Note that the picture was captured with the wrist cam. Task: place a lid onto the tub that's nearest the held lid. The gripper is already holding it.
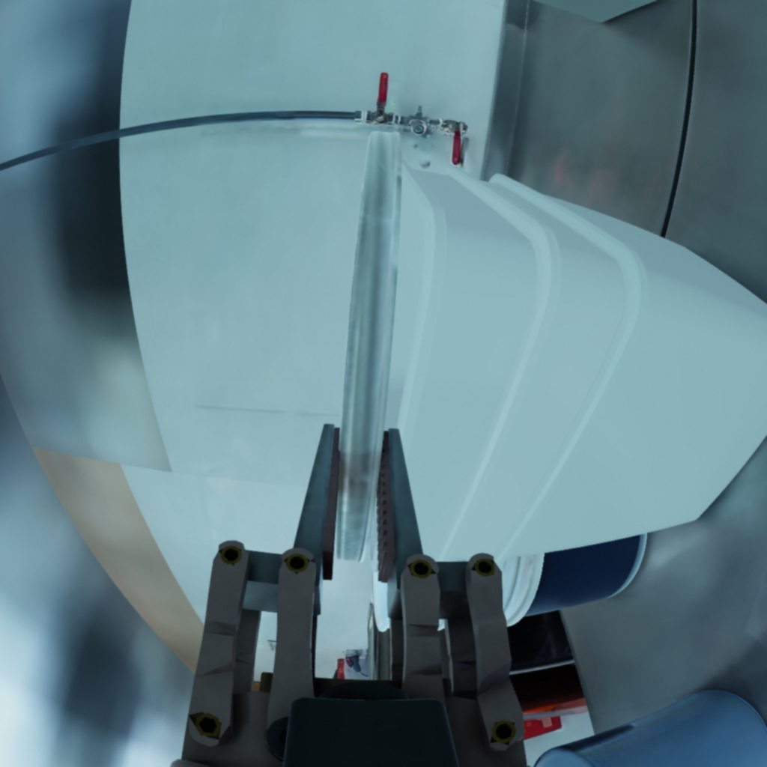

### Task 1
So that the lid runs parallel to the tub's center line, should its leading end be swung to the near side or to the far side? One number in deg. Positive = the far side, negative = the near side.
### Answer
0
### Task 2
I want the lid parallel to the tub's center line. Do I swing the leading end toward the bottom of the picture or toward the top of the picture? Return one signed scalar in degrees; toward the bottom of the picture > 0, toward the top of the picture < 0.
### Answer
0
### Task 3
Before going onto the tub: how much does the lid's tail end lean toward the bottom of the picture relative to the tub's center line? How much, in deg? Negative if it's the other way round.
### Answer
0
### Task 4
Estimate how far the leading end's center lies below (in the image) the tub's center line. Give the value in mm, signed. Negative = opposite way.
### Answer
1
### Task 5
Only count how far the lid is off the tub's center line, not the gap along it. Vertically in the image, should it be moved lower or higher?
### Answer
Higher
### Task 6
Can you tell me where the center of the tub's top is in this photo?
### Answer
(383,345)
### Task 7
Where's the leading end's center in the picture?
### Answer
(373,346)
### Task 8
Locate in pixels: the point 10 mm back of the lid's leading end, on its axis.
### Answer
(358,345)
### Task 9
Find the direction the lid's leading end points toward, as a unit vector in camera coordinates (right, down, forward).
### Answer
[0.99, 0.08, 0.08]
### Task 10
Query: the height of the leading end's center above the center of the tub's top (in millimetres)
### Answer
7 mm
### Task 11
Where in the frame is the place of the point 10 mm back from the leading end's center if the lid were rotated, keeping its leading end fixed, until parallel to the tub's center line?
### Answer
(358,345)
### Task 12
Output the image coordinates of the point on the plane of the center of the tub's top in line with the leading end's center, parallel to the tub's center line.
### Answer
(383,347)
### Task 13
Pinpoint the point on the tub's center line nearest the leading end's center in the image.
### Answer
(373,344)
